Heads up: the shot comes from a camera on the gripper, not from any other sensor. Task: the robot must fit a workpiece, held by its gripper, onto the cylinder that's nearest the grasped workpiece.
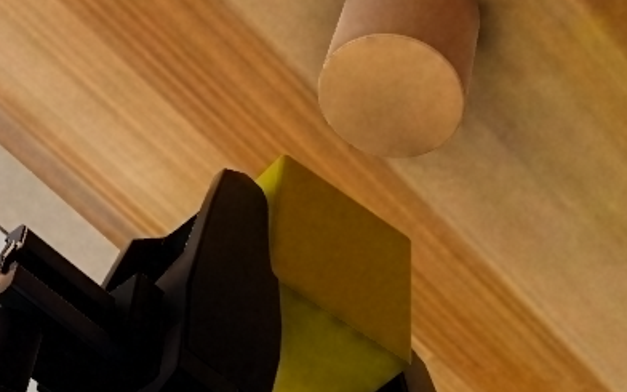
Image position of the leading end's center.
[295, 244]
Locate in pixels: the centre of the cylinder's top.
[390, 99]
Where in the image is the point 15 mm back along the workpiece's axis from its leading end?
[287, 307]
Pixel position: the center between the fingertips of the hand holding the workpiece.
[281, 289]
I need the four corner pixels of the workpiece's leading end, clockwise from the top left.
[178, 251], [285, 148], [414, 237], [304, 328]
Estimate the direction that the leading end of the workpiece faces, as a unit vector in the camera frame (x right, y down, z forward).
[0.04, -0.62, 0.78]
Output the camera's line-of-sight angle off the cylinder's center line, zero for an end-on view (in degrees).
35
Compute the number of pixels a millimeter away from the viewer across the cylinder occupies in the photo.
4.4
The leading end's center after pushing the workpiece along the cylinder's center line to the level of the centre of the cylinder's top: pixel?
[333, 123]
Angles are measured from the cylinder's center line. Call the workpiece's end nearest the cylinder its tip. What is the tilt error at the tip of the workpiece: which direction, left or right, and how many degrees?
Left, 7°
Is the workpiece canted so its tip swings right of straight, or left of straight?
Left
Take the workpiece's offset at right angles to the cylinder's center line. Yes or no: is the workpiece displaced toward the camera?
No
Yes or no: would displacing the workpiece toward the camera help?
Yes
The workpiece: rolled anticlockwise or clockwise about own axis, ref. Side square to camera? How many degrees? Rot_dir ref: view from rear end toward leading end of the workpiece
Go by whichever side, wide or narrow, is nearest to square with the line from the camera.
34° clockwise
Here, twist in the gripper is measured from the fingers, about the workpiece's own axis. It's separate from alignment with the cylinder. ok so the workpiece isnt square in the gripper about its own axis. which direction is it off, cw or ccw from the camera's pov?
ccw
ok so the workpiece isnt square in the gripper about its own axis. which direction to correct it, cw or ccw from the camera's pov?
cw
